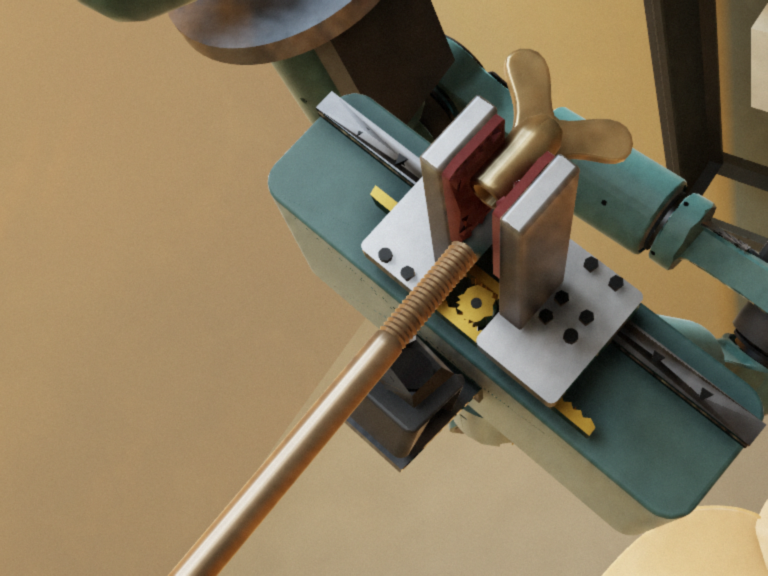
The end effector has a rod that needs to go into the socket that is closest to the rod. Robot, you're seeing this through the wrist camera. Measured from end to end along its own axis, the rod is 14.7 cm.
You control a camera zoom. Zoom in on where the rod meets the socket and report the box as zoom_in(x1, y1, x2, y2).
zoom_in(360, 150, 570, 360)
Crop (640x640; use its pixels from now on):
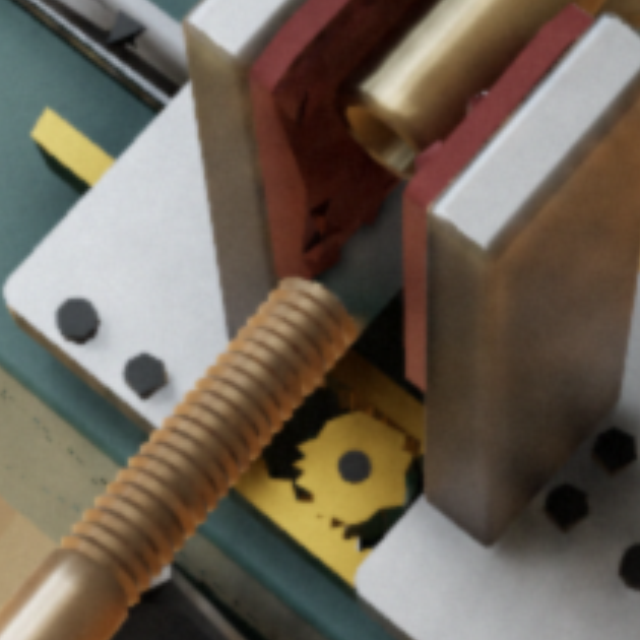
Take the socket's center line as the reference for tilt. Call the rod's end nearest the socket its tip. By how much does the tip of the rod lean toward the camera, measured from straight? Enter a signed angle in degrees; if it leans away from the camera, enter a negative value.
-12°
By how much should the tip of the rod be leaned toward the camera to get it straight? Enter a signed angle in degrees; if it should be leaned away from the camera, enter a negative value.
12°
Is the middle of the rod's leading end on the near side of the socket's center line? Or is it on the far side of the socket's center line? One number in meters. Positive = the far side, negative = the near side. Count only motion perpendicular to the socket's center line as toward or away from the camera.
+0.0026
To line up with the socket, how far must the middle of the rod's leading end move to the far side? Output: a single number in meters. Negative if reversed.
-0.0026
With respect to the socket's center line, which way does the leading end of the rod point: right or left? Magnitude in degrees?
left, 2°
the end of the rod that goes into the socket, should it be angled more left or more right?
right
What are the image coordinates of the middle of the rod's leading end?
(324, 303)
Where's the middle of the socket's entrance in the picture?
(384, 141)
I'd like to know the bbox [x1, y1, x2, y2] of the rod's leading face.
[285, 268, 363, 337]
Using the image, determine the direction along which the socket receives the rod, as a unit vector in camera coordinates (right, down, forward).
[0.66, -0.73, 0.15]
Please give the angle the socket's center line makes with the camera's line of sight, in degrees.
73°
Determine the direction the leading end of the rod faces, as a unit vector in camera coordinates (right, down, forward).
[0.61, -0.70, 0.36]
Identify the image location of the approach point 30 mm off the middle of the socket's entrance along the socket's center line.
(86, 470)
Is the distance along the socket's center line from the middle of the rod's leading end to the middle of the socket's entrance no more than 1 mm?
no
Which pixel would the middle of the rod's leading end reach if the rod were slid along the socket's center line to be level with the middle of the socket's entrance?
(423, 192)
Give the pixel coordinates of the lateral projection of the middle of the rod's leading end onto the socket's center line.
(282, 253)
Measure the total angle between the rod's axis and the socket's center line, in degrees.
12°
